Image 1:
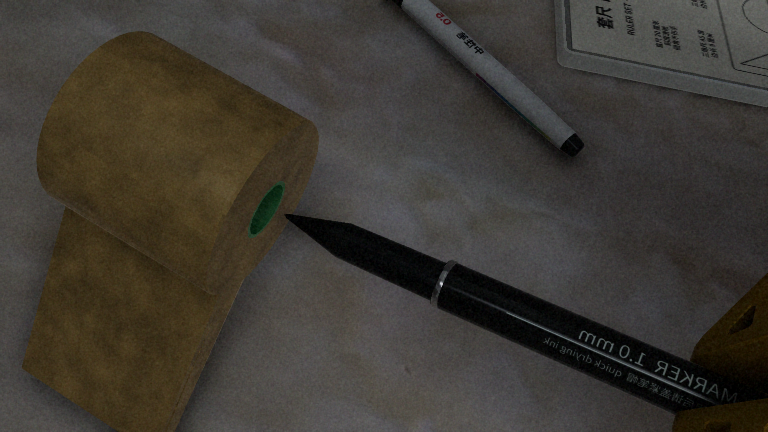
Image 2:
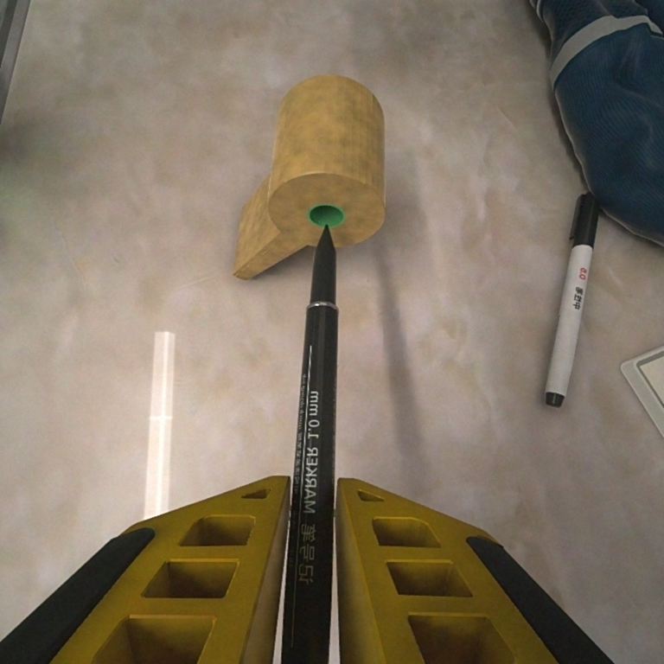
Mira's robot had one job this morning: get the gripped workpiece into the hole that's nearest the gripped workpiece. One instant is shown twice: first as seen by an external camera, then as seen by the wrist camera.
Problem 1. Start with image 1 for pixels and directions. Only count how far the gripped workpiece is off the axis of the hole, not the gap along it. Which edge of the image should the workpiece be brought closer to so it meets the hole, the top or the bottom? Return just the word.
bottom
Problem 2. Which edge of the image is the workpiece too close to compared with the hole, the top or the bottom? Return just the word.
top
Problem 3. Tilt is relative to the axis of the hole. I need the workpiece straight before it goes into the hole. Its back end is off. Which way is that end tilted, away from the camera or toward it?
Toward the camera.
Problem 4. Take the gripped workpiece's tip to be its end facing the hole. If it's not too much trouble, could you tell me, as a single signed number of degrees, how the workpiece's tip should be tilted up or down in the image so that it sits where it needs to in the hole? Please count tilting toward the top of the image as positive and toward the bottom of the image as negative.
+6°
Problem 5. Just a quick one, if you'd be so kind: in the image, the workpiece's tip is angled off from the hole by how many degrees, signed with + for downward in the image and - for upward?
+6°
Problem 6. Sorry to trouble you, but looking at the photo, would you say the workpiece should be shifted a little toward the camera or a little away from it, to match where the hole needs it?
away
